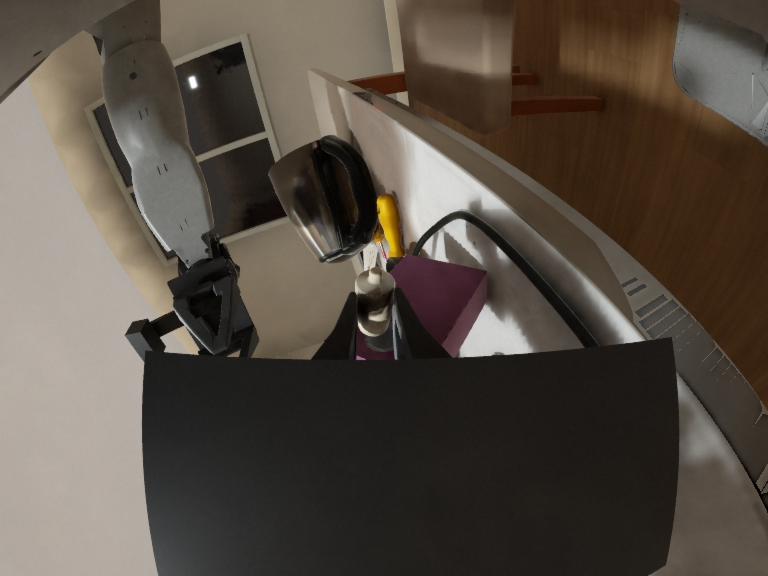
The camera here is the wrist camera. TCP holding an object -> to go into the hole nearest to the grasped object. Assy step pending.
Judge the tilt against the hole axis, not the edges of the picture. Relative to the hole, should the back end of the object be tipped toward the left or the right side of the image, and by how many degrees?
Toward the left side, 11.0 degrees

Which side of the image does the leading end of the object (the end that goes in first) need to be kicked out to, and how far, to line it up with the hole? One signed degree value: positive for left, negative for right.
-11.0°

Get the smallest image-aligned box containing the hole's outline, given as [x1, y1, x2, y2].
[368, 323, 403, 348]

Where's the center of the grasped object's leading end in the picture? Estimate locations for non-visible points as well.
[373, 325]

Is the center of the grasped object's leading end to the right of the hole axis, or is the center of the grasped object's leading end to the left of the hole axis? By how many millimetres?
5 mm left

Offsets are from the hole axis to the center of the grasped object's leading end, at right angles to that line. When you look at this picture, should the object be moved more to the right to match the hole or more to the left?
right

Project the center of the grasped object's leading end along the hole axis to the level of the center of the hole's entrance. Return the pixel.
[376, 336]

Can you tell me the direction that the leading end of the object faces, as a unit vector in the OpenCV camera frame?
[-0.06, 0.70, 0.71]

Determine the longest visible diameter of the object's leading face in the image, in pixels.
30

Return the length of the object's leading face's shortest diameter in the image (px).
23

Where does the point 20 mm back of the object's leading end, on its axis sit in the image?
[374, 299]

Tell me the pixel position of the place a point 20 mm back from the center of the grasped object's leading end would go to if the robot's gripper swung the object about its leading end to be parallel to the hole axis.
[365, 296]

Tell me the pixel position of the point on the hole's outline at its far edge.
[382, 323]

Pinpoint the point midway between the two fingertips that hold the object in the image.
[374, 297]

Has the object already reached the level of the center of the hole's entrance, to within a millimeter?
No

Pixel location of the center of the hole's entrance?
[385, 335]

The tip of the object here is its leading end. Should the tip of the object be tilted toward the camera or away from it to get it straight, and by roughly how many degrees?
Toward the camera, 10.3°

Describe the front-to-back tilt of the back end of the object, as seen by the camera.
Leaning toward the camera
